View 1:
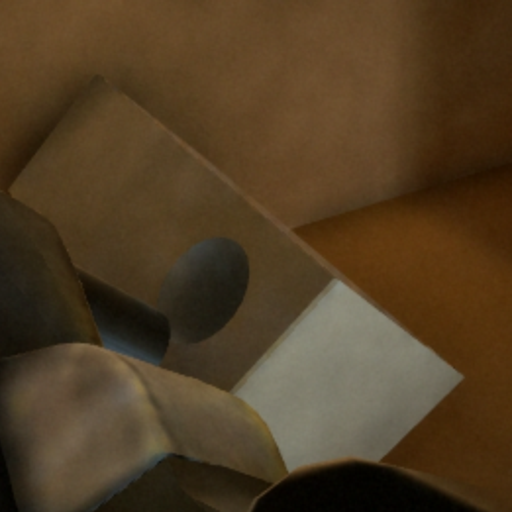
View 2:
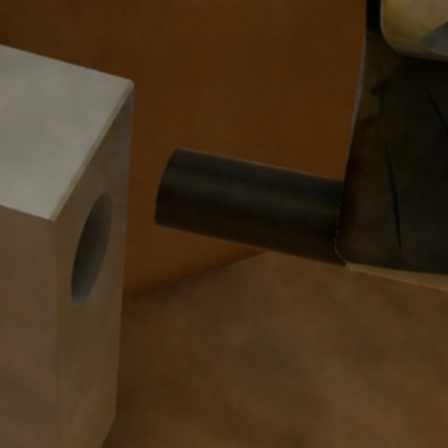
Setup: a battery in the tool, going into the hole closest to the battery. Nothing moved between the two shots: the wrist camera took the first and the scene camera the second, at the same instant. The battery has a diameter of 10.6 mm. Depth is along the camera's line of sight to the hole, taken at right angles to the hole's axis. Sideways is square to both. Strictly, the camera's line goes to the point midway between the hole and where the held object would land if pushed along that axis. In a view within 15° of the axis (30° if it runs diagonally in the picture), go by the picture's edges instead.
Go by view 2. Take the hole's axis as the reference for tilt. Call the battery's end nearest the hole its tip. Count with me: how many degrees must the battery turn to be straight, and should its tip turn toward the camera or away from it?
2.6 degrees, toward the camera.

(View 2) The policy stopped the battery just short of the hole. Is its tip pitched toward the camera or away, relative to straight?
Its tip is pitched away from the camera.

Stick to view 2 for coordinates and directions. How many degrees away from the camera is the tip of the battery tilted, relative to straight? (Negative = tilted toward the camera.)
2.6°

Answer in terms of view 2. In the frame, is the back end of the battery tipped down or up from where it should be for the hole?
up

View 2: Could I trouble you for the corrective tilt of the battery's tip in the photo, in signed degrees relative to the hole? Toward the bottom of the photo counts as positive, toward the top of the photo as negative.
-3.3°

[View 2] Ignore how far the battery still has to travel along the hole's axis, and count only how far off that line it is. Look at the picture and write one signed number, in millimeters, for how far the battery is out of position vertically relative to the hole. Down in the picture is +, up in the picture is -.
-10.4 mm

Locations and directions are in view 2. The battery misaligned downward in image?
No

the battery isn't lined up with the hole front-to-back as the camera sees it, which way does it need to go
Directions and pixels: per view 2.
forward, toward the camera

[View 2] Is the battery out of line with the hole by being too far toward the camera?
No
